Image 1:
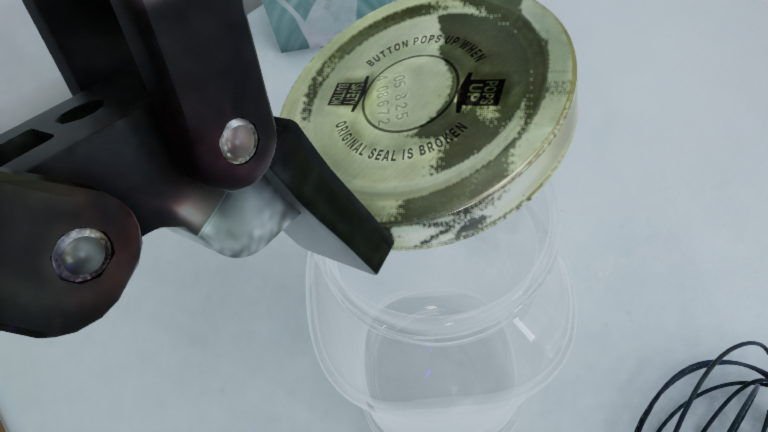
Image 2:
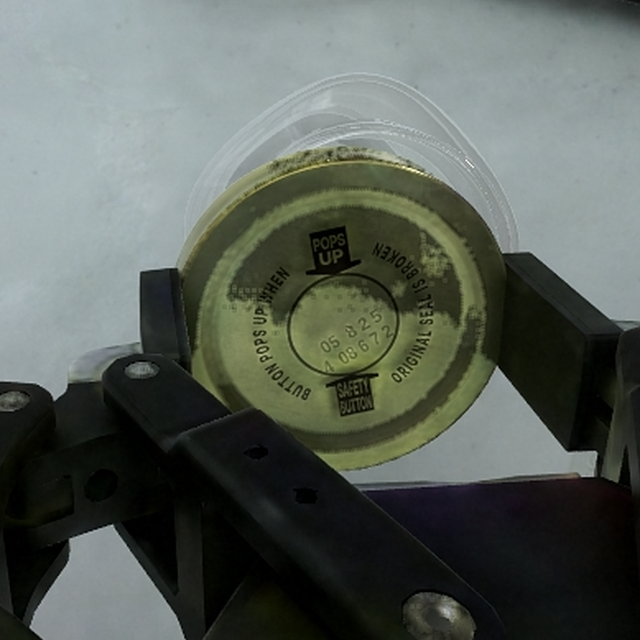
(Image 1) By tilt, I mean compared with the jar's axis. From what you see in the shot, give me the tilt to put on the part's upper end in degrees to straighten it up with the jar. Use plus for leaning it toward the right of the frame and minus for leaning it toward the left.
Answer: 14°
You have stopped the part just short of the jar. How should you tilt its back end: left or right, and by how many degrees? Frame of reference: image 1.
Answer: Right, 14°
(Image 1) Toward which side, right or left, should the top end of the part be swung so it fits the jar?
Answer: right
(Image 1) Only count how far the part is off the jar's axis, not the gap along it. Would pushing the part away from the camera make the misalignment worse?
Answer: Yes
